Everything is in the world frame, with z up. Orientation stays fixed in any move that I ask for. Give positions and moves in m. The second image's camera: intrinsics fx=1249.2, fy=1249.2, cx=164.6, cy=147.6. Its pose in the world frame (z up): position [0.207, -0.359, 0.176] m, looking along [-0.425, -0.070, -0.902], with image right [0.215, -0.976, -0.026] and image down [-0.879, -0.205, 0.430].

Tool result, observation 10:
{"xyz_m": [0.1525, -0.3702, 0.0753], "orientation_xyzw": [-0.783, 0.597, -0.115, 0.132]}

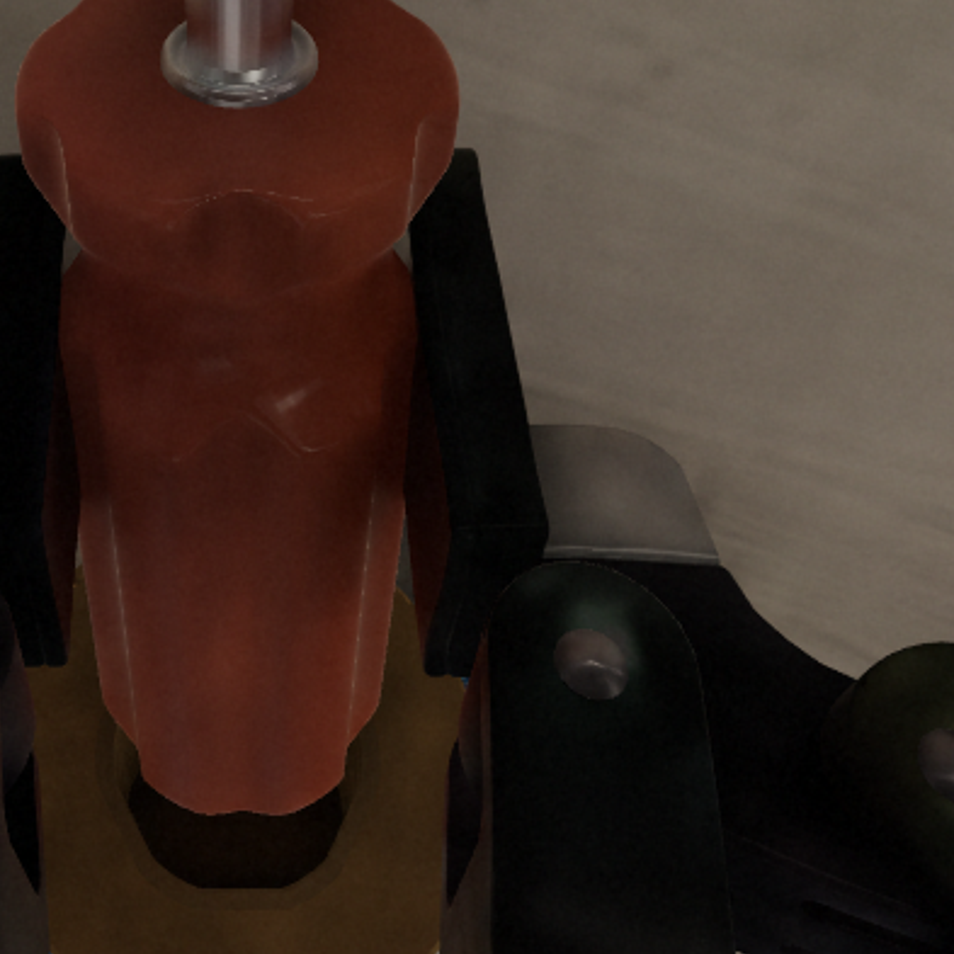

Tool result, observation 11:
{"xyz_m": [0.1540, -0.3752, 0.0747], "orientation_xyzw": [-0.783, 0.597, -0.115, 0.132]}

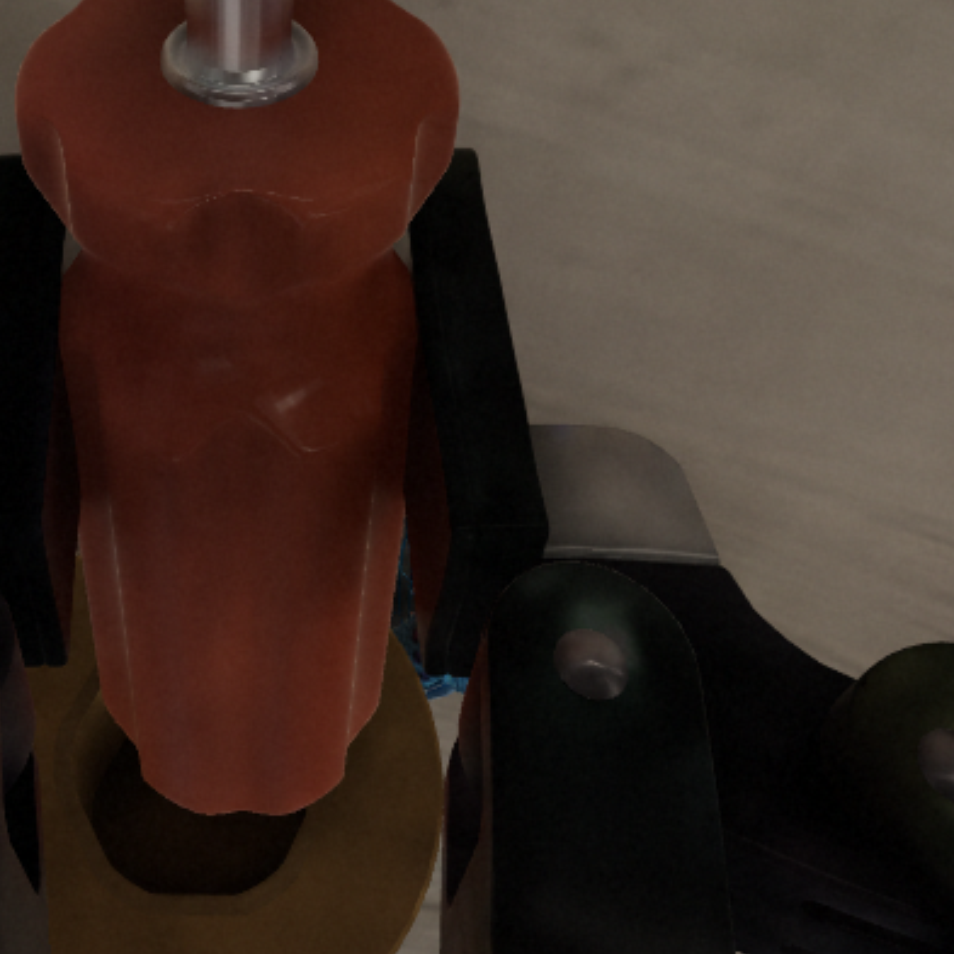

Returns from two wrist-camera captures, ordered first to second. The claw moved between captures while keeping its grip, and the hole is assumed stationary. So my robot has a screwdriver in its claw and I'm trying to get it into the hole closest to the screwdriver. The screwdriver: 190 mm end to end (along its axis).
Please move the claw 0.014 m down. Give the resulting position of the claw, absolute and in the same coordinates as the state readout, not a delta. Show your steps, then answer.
Now at [0.1540, -0.3752, 0.0747]
Move by [0.0000, 0.0000, -0.0140]
x: 0.1540 + 0.0000 = 0.1540
y: -0.3752 + 0.0000 = -0.3752
z: 0.0747 - 0.0140 = 0.0607
So: [0.1540, -0.3752, 0.0607]
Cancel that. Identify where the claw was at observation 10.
[0.1525, -0.3702, 0.0753]
